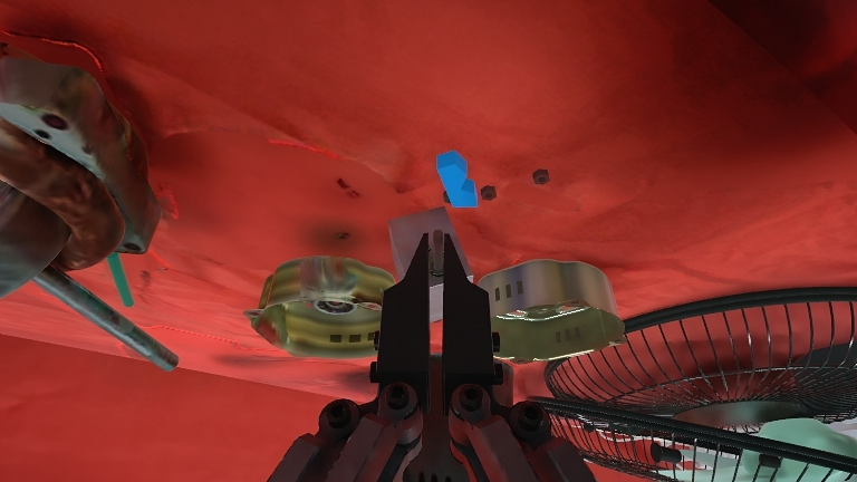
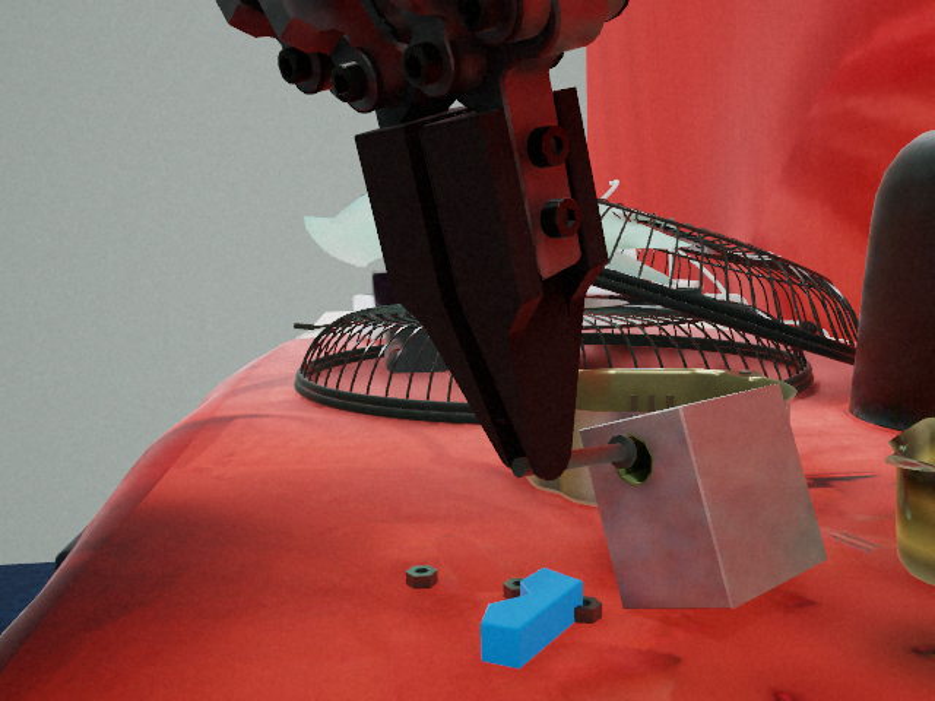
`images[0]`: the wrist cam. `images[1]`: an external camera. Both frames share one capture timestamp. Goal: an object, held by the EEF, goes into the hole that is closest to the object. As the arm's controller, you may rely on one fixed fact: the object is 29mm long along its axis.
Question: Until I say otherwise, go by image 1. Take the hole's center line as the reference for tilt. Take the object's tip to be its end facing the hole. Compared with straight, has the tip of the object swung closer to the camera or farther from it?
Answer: farther
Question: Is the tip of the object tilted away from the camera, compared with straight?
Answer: Yes
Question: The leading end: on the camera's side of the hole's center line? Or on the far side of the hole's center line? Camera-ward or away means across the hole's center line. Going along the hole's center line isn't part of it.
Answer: camera's side
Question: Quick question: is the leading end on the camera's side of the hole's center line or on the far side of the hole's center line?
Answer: camera's side
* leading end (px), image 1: (438, 269)
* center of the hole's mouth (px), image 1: (438, 266)
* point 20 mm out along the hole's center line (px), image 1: (439, 239)
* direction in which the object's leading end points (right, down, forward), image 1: [0.02, 0.47, 0.88]
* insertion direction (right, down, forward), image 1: [0.01, 0.54, 0.84]
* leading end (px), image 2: (627, 450)
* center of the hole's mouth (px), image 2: (632, 460)
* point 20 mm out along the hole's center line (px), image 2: (559, 481)
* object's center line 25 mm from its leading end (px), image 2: (534, 465)
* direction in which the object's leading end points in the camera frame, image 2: [0.75, -0.02, 0.66]
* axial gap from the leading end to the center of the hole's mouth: 0.17 cm
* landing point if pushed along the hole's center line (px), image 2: (633, 449)
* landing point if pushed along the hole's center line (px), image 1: (438, 271)
